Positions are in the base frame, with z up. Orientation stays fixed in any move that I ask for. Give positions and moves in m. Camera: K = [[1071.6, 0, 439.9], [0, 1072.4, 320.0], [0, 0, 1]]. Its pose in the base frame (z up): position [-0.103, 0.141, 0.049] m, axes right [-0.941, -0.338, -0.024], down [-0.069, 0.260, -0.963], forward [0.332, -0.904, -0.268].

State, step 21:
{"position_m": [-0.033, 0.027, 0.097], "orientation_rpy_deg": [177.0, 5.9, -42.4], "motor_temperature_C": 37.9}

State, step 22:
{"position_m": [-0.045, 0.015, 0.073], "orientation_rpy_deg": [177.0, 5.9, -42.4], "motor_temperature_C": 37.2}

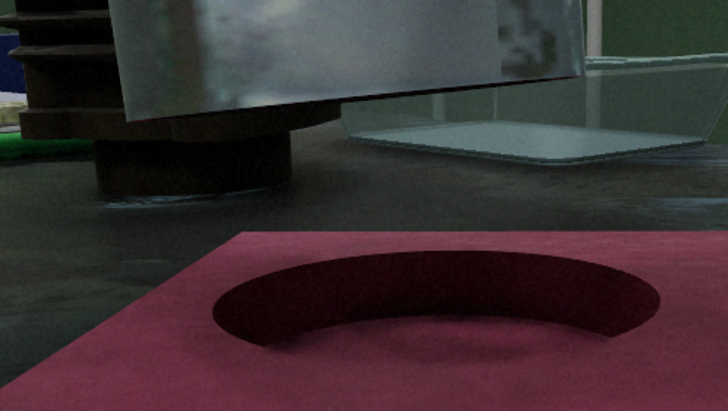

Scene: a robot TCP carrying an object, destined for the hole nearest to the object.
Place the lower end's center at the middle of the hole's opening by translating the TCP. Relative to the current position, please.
[-0.009, -0.002, -0.025]
